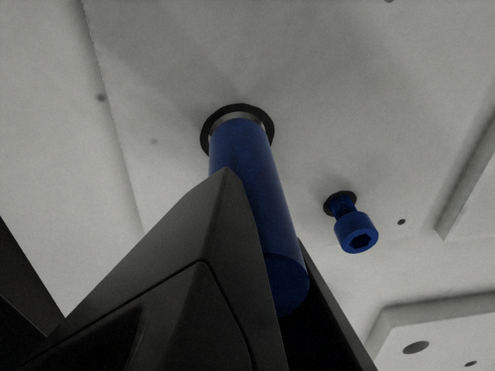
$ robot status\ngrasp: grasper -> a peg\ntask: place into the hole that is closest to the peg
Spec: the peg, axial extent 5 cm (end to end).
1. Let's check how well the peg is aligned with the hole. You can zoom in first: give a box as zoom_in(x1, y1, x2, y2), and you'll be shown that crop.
zoom_in(130, 40, 330, 240)
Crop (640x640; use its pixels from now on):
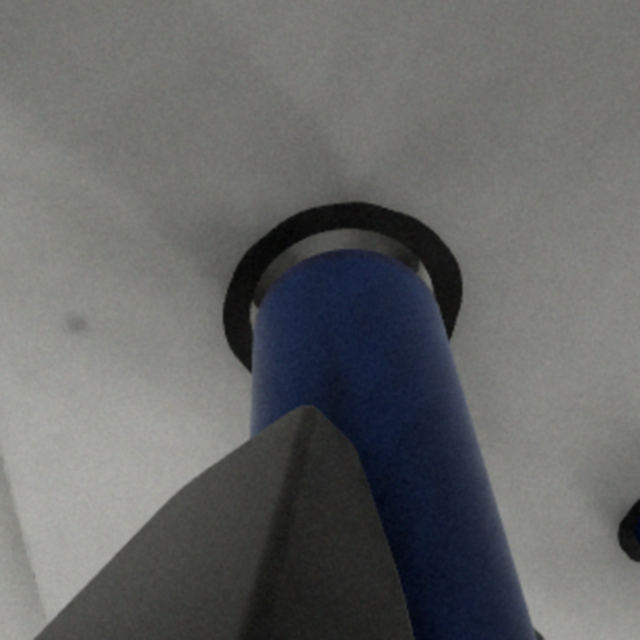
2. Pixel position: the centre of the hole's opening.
[343, 312]
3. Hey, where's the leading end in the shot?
[348, 335]
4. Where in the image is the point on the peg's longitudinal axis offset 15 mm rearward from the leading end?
[360, 428]
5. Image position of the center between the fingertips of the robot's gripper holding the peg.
[336, 551]
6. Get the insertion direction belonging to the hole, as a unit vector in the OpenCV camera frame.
[-0.15, -0.63, 0.76]
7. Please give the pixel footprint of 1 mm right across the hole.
10.8
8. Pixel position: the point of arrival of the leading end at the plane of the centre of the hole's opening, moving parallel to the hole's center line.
[335, 283]
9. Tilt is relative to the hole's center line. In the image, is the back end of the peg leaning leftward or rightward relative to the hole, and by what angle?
Leftward, 3°
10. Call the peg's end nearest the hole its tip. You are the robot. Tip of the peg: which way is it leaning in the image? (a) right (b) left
a
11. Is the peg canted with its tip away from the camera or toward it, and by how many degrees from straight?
Tip away from the camera, 7°
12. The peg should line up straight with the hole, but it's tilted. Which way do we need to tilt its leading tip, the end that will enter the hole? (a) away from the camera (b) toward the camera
b
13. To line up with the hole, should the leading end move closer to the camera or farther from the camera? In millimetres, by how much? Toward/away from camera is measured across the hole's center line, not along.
3.2 mm farther
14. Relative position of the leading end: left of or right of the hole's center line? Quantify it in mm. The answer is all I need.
0.1 mm left
